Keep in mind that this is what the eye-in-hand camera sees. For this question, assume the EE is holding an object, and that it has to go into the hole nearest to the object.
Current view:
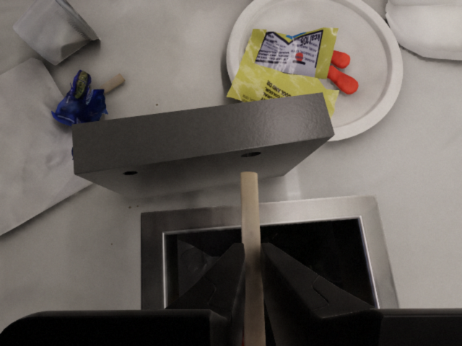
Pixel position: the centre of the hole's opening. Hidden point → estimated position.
(250, 154)
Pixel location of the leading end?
(248, 173)
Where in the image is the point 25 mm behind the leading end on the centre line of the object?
(250, 225)
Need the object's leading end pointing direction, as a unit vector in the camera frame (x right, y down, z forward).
[-0.01, -0.93, 0.36]
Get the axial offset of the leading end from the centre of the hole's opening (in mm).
10.1
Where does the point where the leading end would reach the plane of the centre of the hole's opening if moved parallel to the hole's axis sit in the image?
(244, 153)
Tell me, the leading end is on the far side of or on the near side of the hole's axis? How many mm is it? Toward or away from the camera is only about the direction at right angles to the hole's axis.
4.0 mm to the near side
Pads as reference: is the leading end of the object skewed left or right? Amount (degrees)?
0°
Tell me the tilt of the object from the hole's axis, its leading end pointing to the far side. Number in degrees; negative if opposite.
+10
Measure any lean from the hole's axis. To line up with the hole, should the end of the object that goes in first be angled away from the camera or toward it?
toward
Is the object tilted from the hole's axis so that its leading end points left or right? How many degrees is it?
9° right
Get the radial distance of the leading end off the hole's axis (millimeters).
4.9
